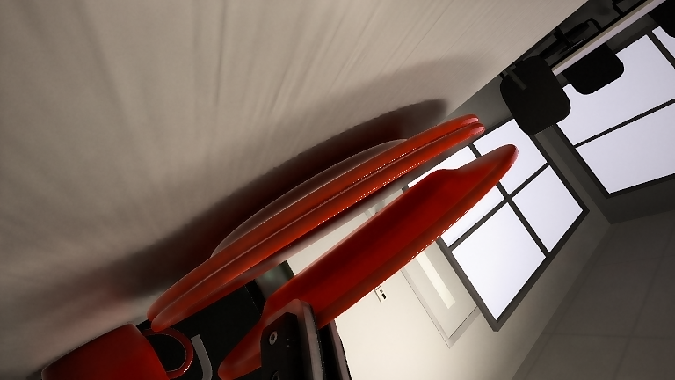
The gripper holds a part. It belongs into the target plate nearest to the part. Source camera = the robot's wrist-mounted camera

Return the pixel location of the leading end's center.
[352, 232]
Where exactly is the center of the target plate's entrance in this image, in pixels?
[331, 228]
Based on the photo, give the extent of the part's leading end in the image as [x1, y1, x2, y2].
[264, 168, 437, 300]
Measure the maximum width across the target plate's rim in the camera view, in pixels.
365 px
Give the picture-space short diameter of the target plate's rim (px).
12 px
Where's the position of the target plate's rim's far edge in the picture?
[335, 230]
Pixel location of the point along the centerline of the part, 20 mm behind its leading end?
[367, 252]
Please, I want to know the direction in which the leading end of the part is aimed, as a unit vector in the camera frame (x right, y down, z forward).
[-0.60, -0.79, 0.13]
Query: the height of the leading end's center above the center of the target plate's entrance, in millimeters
11.6 mm
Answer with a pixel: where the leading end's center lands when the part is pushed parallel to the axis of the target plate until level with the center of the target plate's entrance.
[345, 220]
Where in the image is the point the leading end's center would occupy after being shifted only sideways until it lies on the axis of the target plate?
[338, 241]
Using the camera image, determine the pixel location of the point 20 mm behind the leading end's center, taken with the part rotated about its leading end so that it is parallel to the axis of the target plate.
[365, 253]
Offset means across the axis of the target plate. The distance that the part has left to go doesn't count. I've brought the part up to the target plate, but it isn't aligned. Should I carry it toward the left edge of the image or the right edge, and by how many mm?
The left edge, 13.3 mm
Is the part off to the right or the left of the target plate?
It's off to the right.
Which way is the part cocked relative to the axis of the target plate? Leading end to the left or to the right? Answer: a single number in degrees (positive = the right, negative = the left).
-6
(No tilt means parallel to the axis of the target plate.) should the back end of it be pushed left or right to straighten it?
left
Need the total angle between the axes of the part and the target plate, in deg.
6°
